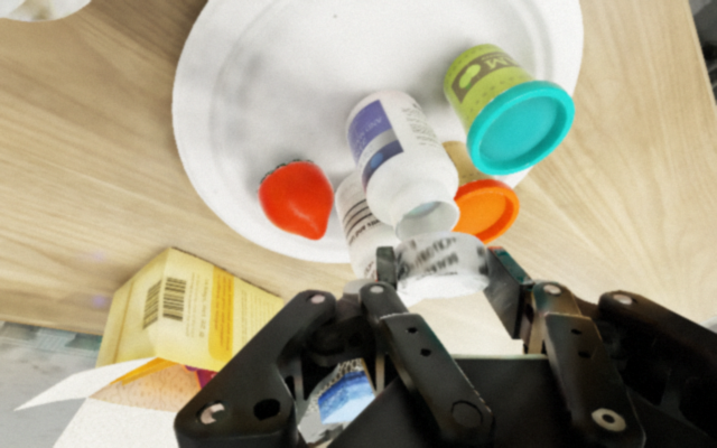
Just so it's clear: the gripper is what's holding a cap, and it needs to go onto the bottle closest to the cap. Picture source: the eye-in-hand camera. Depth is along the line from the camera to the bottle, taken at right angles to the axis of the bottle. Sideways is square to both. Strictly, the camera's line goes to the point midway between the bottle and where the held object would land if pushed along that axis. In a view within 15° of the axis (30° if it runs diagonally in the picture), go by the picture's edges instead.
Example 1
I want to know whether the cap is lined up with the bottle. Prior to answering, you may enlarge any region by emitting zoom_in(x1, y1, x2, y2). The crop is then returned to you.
zoom_in(360, 150, 520, 310)
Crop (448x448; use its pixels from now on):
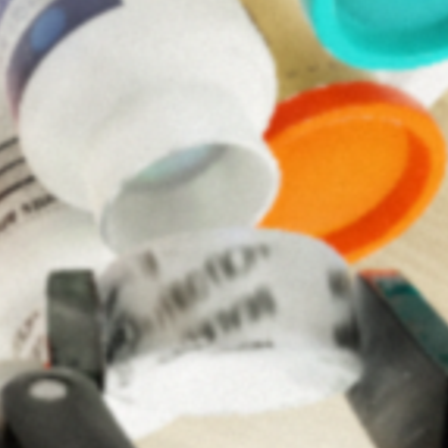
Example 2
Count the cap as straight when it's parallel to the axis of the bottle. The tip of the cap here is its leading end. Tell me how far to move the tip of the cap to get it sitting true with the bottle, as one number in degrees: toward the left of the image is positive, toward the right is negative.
17°
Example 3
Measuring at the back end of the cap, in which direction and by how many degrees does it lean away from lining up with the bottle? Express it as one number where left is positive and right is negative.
+17°
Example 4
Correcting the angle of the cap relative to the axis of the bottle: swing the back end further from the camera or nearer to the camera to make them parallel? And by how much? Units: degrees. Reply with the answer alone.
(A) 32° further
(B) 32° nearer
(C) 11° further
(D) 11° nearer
D
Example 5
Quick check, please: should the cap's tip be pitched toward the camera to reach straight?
No
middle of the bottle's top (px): x=189, y=205
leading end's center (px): x=219, y=273
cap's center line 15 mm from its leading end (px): x=227, y=367
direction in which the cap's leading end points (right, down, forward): [0.00, -0.91, 0.42]
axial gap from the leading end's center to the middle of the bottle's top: 14.2 mm
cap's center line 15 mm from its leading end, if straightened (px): x=254, y=352
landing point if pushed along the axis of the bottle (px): x=189, y=206
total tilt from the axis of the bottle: 21°
